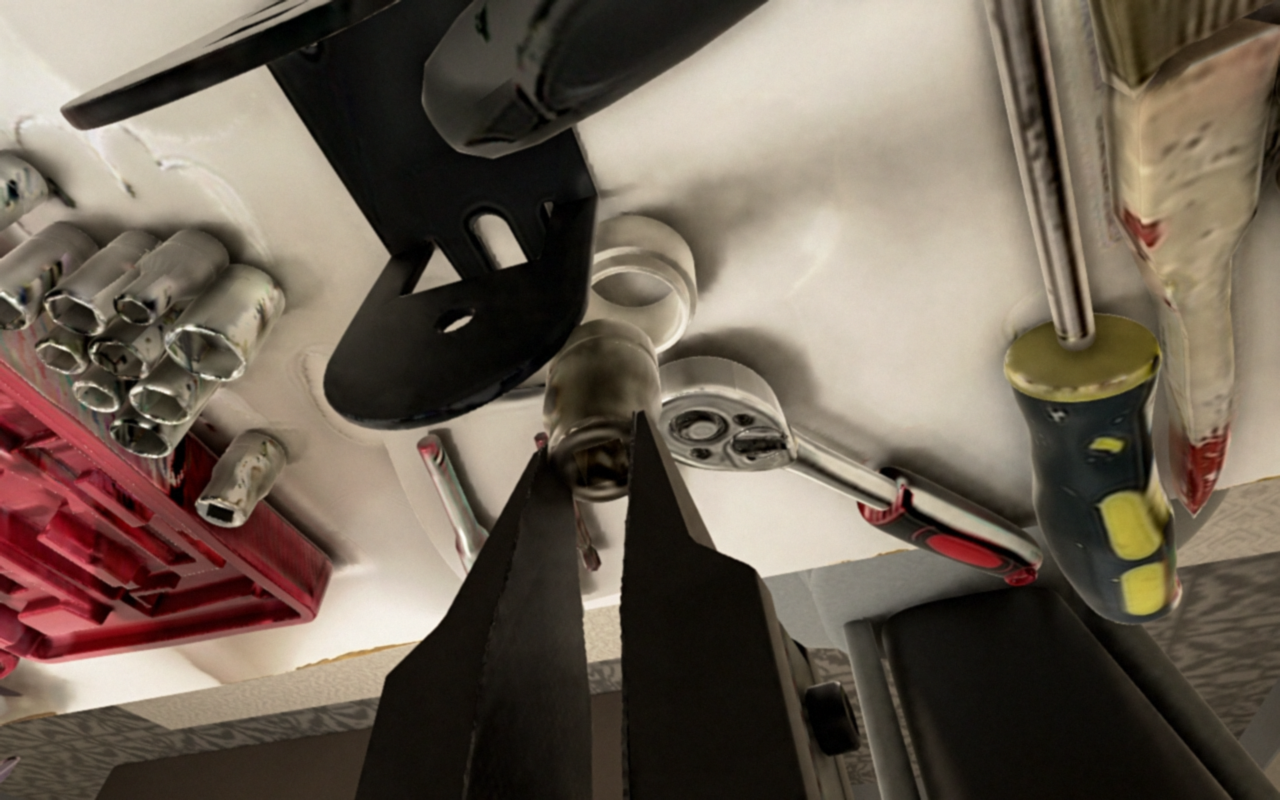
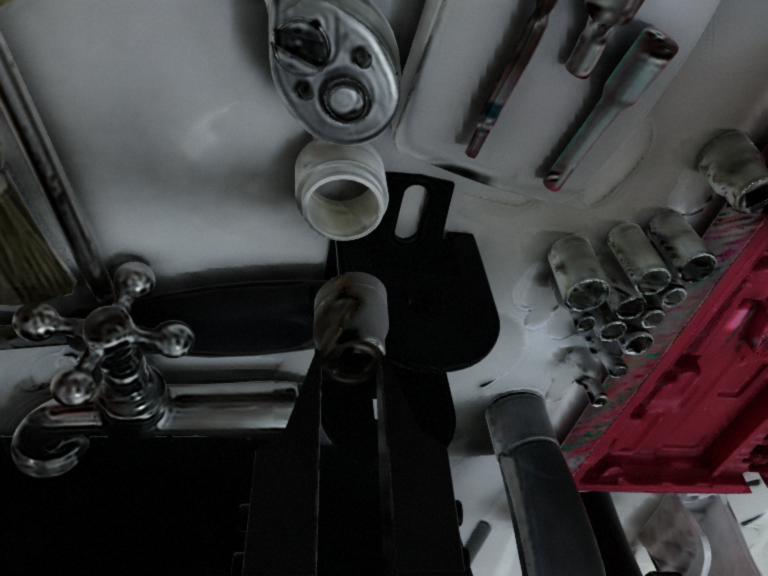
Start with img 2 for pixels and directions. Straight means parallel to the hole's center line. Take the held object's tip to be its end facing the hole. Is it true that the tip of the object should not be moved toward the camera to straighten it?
No
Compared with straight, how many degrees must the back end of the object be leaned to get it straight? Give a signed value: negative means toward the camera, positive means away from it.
+2°
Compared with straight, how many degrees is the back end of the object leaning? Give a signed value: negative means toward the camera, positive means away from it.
-2°
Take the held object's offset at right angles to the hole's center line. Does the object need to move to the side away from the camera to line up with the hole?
No
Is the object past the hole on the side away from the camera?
Yes
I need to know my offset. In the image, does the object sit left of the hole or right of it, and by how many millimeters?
Left of it, 1 mm
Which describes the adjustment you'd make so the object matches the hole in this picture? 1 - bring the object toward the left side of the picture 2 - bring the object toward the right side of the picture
2
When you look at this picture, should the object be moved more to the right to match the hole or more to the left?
right
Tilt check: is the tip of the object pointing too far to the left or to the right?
right
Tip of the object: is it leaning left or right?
Right.
